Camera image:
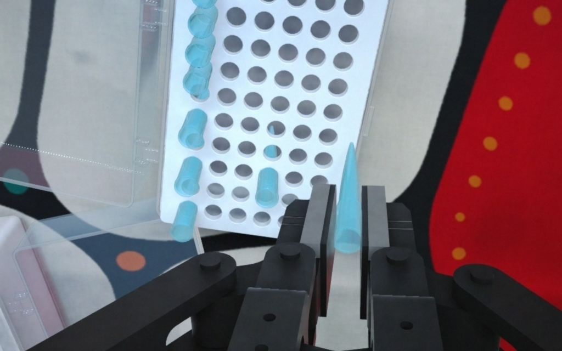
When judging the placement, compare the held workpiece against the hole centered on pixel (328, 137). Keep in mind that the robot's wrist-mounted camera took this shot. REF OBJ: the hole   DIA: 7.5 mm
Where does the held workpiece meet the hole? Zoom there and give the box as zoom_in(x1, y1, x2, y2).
zoom_in(300, 100, 400, 200)
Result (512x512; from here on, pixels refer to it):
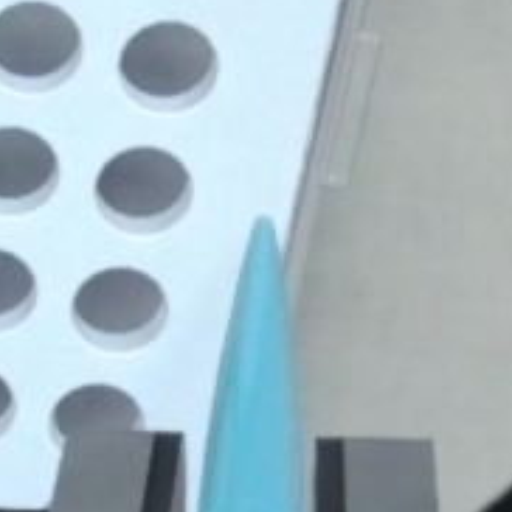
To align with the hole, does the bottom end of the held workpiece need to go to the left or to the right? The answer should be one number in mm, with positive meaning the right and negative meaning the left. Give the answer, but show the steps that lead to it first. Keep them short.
Leading end at [263, 223], hole at [143, 192]
Gap along the axis ≈ 7.3 mm
Pushed straight in, it lands at [256, 186]
Its miss has a component of 113.4 px to the right
Scale that way ≈ 12.81 px/mm
Offset = 113.4 / 12.81 = 8.9 mm
So: -8.9
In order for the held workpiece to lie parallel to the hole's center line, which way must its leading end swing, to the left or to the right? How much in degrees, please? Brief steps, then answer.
Leading end at [263, 223]
30 mm back along its center line: [256, 399]
If it were straight, that would be at [297, 399]
The difference has a component of 40.9 px to the left
At about 14.74 px/mm, that's 40.9 / 14.74 = 2.8 mm
Its rear end leans asin(2.8 / 30) = 5° that way, so its leading end points to the right
So: Left, 5°
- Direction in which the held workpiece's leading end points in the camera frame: [0.12, -0.45, 0.89]
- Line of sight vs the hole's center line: 23°
